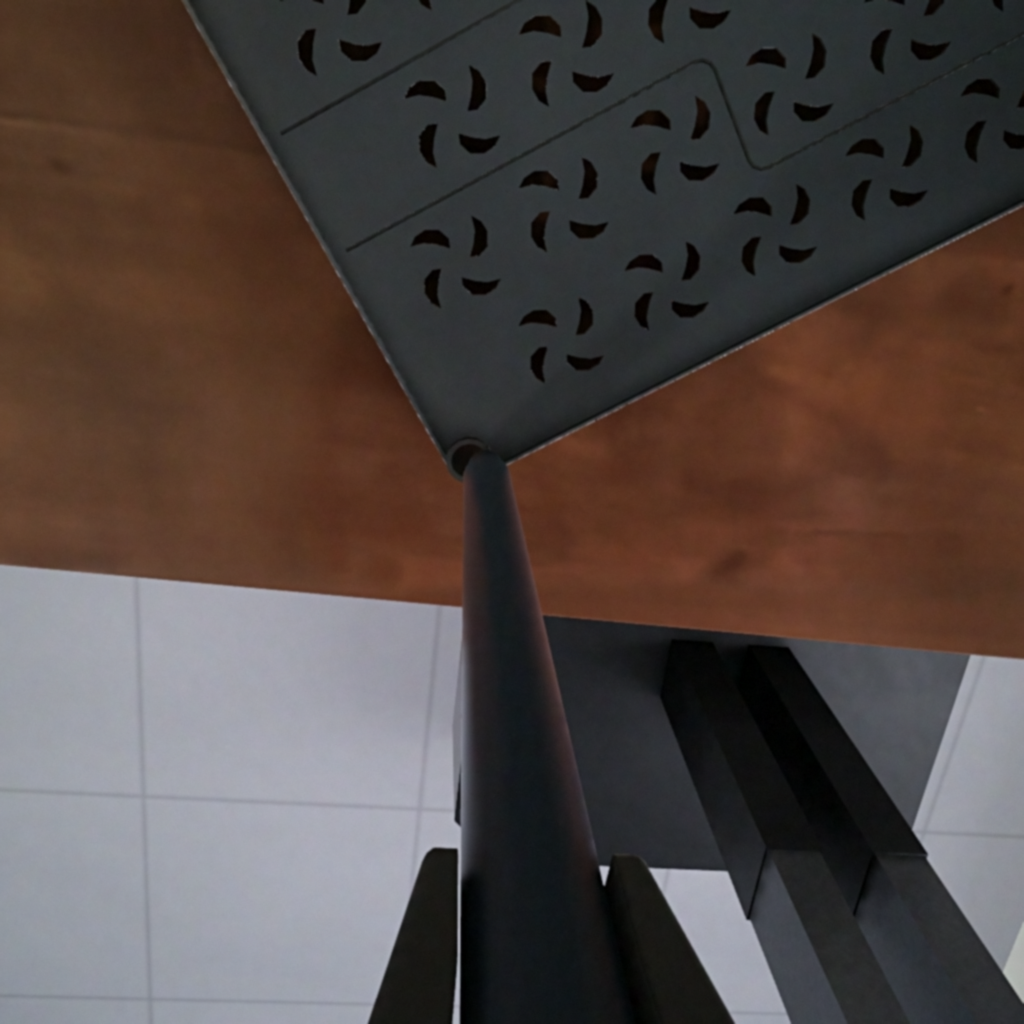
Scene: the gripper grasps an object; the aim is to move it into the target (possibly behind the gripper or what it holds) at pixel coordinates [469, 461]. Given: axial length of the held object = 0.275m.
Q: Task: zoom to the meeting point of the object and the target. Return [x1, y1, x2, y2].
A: [450, 400, 560, 510]
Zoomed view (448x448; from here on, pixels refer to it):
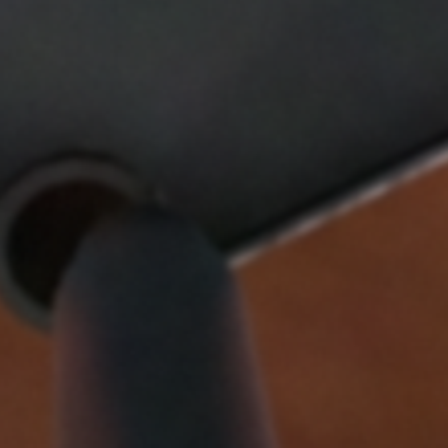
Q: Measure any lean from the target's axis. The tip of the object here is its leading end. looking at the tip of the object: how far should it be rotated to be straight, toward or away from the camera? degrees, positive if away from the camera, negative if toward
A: -8°
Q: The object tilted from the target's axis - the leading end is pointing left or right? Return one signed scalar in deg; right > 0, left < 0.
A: 1
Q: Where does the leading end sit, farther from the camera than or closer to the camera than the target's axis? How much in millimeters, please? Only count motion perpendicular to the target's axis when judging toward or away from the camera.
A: 2.4 mm farther
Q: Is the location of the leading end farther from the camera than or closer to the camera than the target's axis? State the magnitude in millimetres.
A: 2.4 mm farther
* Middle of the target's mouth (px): (79,249)
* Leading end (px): (145,275)
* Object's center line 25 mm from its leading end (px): (151,336)
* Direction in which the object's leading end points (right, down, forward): [-0.05, -0.24, 0.97]
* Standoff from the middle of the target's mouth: 1.8 mm
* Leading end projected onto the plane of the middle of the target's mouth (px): (144,268)
